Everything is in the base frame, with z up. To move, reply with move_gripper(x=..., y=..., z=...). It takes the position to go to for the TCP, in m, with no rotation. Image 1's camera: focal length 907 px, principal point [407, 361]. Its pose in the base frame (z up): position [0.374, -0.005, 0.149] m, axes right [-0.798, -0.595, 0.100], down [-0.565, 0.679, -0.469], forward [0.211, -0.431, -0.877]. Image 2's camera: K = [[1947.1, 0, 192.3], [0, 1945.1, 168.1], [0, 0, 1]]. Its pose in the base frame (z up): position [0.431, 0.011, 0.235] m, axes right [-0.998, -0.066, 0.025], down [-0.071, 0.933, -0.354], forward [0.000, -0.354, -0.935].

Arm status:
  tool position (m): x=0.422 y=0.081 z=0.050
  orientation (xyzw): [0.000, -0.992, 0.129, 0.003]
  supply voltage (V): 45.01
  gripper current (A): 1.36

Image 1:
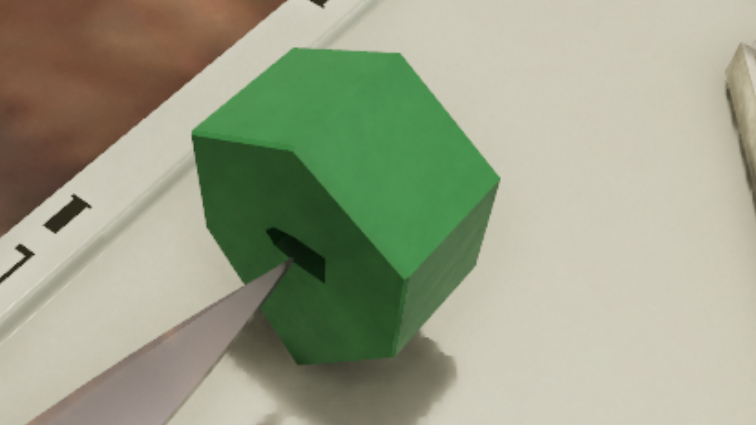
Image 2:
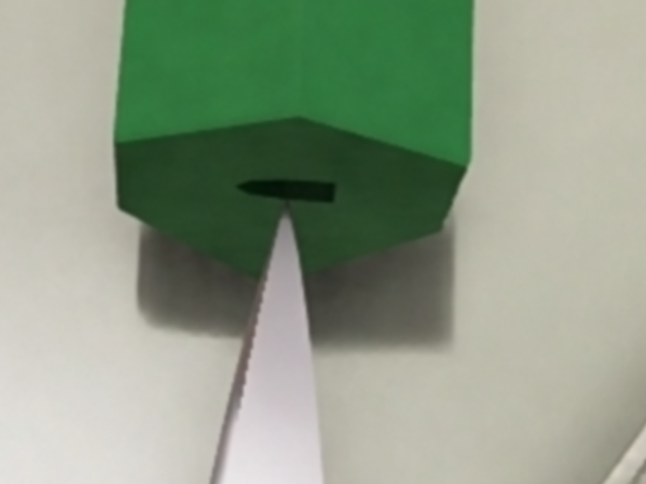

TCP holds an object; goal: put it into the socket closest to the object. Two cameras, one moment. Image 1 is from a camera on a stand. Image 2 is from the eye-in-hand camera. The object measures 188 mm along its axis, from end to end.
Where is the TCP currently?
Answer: x=0.422 y=0.081 z=0.050
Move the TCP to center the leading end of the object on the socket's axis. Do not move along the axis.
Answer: move_gripper(x=0.422, y=0.081, z=0.051)
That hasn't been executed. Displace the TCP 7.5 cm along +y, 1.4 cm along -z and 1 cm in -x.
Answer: move_gripper(x=0.412, y=0.156, z=0.036)
